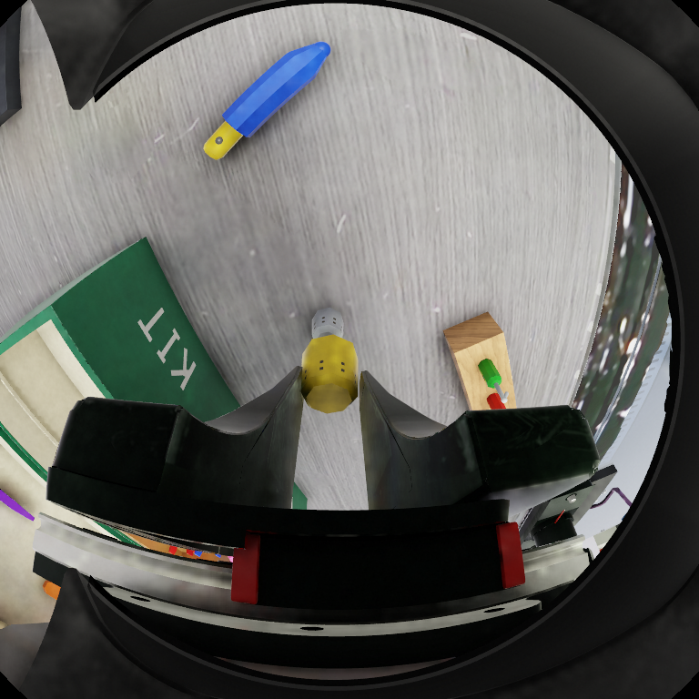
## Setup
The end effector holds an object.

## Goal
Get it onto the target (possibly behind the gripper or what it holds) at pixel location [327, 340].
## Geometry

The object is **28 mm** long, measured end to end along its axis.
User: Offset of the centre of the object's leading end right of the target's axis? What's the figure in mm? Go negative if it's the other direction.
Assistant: 2

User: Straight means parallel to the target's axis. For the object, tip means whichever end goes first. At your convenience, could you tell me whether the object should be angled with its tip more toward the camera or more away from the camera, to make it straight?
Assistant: Away

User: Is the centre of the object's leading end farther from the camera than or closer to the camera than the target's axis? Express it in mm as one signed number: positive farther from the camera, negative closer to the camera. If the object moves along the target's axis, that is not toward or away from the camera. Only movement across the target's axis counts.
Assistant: -4

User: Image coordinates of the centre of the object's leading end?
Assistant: (330, 356)

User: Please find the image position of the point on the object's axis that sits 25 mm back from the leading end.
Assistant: (329, 394)

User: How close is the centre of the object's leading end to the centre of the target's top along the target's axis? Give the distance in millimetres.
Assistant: 20 mm

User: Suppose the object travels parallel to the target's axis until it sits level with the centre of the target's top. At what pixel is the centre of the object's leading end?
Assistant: (330, 334)

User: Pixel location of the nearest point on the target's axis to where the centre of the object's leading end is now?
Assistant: (326, 362)
